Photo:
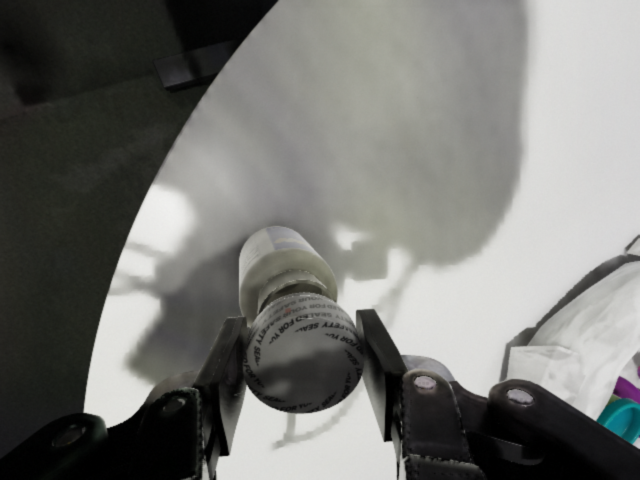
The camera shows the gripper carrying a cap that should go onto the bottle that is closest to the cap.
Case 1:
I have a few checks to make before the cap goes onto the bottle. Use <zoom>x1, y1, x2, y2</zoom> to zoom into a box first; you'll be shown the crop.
<zoom>220, 250, 380, 410</zoom>
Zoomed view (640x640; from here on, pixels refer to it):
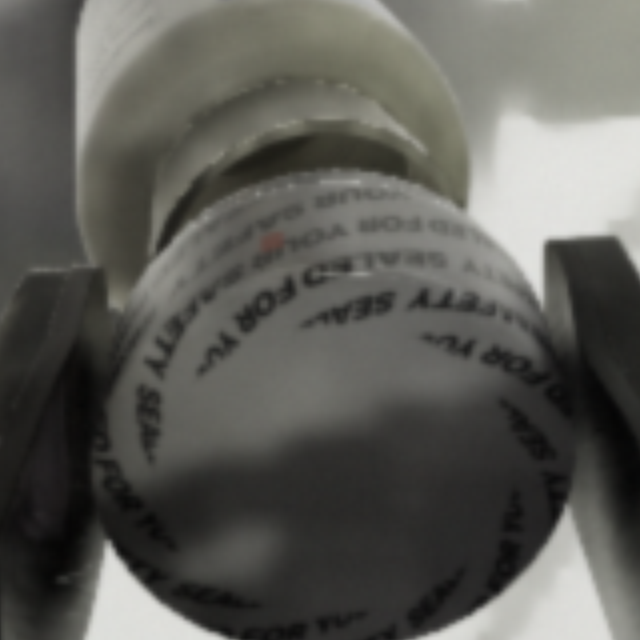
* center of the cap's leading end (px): (332, 340)
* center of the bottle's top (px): (317, 276)
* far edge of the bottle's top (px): (369, 407)
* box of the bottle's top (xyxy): [149, 121, 473, 424]
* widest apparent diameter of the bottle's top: 335 px
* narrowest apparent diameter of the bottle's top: 291 px
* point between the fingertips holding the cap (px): (333, 333)
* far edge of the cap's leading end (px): (392, 485)
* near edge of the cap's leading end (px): (265, 178)
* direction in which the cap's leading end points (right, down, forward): [-0.07, -0.34, 0.94]
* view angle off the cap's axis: 37°
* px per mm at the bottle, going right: 10.2
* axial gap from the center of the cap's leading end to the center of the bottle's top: 7.3 mm
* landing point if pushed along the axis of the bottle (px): (317, 302)
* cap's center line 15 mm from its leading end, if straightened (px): (369, 434)
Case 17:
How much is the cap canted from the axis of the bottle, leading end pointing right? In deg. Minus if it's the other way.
12
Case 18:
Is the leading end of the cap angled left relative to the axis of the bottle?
no
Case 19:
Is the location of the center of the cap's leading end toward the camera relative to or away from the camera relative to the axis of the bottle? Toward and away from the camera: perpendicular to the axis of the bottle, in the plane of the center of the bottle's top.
away
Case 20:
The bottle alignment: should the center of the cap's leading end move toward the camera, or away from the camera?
toward
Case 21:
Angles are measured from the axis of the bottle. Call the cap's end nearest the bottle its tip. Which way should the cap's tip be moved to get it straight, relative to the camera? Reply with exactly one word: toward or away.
away
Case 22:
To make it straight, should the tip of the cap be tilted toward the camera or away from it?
The tip should be tilted 3° away from the camera.
